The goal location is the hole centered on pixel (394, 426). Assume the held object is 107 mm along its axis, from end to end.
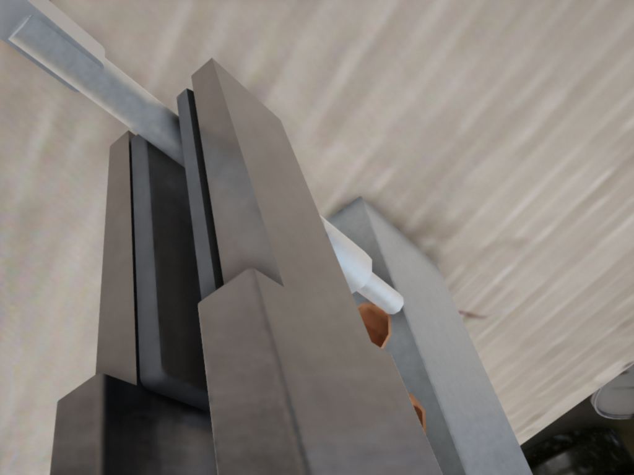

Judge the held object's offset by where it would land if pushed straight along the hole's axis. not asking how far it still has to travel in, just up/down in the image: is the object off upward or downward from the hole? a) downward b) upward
b
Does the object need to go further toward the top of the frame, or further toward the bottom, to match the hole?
Further toward the bottom
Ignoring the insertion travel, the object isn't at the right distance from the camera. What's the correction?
Bring it closer to the camera.
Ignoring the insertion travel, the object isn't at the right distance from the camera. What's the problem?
It's too far from the camera.
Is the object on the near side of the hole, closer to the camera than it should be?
No
